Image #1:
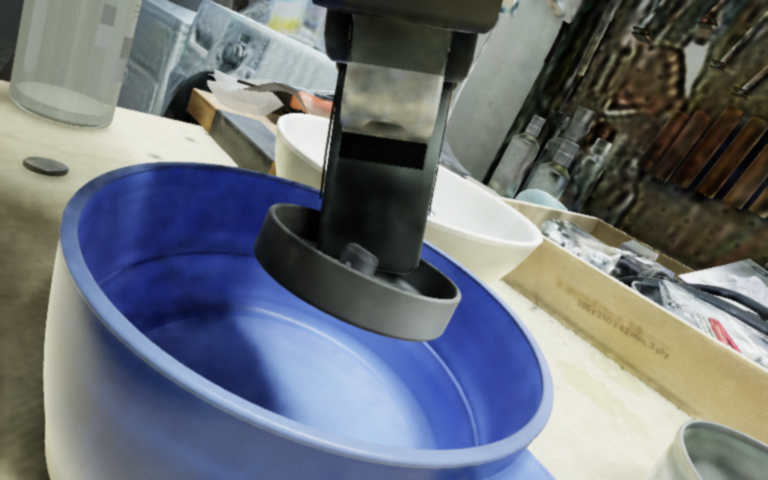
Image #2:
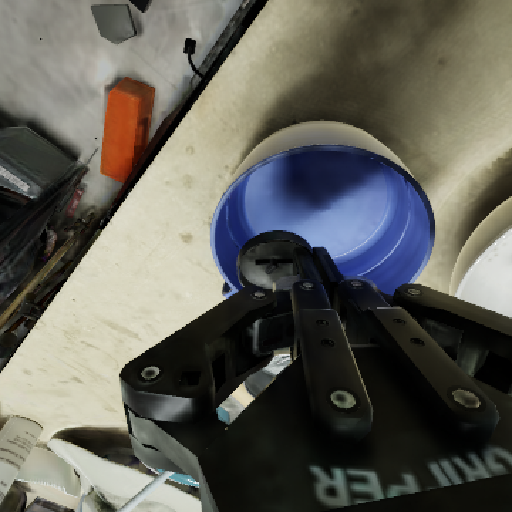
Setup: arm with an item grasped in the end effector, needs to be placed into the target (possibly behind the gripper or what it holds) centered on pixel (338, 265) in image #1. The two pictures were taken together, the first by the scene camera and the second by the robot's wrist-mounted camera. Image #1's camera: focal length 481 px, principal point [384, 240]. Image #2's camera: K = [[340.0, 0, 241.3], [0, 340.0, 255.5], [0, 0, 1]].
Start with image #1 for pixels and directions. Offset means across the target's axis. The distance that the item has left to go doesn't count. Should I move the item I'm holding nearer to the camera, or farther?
I should move it farther.

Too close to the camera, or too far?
Too close.

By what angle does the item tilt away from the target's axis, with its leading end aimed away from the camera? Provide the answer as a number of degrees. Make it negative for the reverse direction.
-8

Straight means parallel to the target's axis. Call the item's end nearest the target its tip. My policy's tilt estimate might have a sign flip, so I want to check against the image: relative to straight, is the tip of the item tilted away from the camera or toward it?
The tip is tilted toward the camera.

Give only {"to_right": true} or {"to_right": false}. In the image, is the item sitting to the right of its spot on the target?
{"to_right": true}
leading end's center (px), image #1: [350, 286]
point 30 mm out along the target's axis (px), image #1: [392, 145]
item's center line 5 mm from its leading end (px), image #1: [361, 262]
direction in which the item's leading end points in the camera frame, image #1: [-0.43, 0.89, 0.17]
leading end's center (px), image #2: [275, 260]
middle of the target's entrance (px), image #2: [315, 251]
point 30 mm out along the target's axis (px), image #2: [318, 293]
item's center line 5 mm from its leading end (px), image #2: [276, 267]
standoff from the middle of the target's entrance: 5.6 mm
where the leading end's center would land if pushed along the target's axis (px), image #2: [275, 254]
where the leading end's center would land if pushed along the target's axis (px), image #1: [338, 310]

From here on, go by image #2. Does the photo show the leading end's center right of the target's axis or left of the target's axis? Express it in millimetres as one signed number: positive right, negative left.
-19.9

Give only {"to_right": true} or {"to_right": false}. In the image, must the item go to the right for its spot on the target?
{"to_right": true}
